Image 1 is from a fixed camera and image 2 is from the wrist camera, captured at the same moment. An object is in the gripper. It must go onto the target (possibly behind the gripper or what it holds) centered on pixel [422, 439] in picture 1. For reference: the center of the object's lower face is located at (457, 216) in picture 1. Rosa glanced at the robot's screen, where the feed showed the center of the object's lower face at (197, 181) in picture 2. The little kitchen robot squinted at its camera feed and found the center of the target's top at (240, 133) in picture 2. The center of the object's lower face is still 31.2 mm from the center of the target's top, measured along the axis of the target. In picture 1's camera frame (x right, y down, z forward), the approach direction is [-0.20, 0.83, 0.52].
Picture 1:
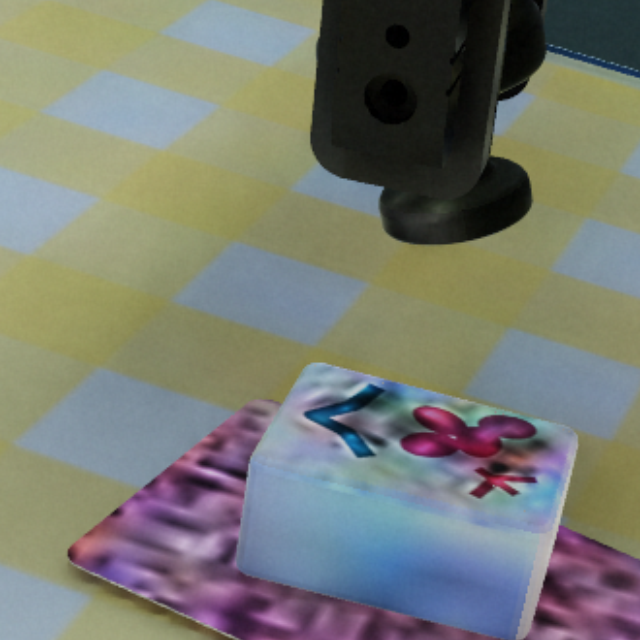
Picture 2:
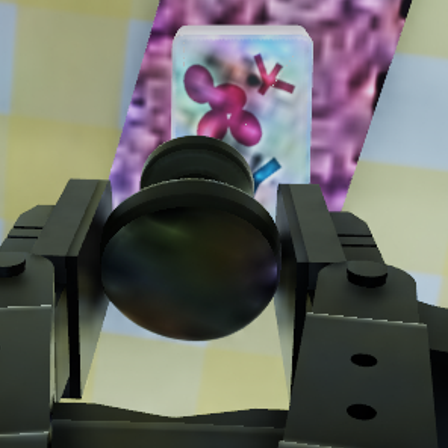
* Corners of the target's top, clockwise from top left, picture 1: (305, 354), (582, 424), (551, 532), (249, 455)
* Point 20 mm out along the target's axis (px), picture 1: (446, 316)
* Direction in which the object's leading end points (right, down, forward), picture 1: [0.13, 0.87, 0.48]
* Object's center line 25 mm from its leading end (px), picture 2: (192, 268)
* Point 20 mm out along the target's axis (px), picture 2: (241, 156)
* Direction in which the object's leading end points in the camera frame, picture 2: [0.05, -0.57, 0.82]
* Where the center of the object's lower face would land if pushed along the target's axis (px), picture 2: (202, 142)
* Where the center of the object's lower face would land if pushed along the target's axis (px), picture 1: (420, 407)
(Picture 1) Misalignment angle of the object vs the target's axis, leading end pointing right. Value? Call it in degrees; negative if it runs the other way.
19
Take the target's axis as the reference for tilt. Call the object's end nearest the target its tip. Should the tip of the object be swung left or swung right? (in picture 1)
It should be swung left.
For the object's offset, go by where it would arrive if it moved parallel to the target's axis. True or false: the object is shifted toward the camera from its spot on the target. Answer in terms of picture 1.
False
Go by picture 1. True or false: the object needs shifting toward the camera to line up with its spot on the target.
True
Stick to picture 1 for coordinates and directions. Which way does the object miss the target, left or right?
left
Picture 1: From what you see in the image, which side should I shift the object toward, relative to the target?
The right
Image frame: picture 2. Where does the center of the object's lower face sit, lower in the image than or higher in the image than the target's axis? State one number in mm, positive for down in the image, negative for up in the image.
2
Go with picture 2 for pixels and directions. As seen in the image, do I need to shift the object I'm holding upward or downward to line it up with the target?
upward
